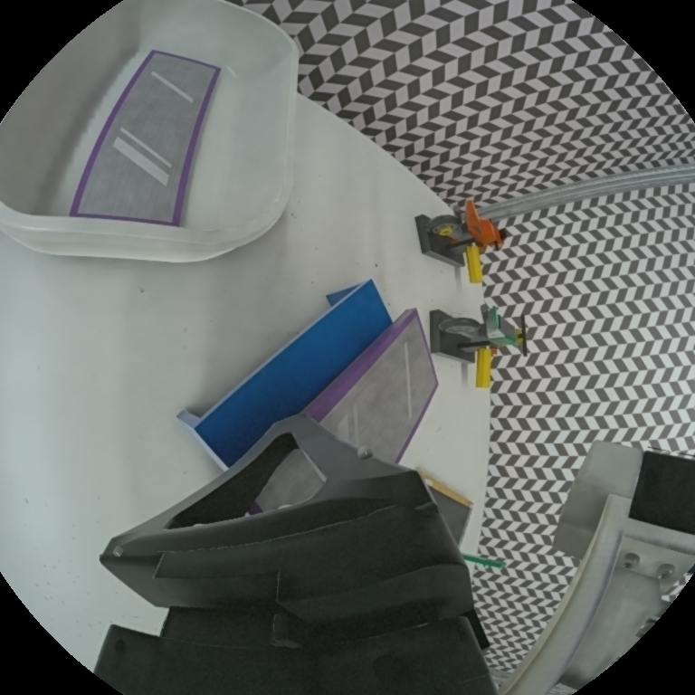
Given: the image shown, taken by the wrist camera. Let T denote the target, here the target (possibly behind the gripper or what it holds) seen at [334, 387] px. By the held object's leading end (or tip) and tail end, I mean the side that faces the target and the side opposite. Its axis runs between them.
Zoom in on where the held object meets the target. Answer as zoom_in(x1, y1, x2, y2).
zoom_in(130, 150, 560, 580)
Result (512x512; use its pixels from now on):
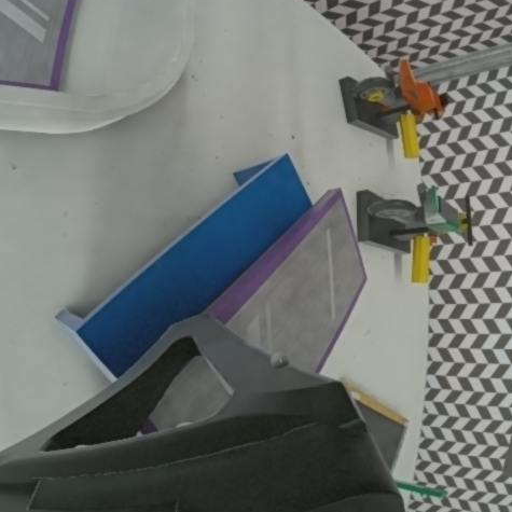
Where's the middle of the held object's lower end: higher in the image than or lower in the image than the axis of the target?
lower
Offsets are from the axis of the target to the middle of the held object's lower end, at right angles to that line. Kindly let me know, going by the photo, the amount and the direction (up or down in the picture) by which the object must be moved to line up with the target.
Up, 16 mm
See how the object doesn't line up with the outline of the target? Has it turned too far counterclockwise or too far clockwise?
clockwise
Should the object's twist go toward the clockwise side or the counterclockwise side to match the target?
counterclockwise
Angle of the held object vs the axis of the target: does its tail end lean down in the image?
no
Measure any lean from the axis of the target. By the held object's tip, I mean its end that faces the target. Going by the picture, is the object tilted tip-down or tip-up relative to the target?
tip-down
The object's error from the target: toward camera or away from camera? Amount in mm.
Away from camera, 15 mm.
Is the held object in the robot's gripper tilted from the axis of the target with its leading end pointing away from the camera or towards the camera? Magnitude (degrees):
towards, 8°
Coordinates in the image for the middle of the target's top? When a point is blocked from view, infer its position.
x=243, y=282
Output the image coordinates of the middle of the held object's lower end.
x=285, y=318
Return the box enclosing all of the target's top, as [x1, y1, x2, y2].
[74, 152, 335, 446]
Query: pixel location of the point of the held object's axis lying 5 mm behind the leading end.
x=294, y=318
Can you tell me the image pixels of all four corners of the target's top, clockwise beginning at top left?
x=74, y=331, x=287, y=152, x=335, y=252, x=187, y=446
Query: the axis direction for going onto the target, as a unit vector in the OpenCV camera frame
[-0.70, 0.09, 0.71]
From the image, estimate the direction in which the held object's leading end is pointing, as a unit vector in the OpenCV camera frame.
[-0.79, 0.12, 0.60]
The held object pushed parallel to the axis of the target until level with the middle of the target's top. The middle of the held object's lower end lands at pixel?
x=263, y=316
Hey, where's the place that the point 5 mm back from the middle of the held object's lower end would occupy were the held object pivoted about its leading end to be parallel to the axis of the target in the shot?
x=293, y=319
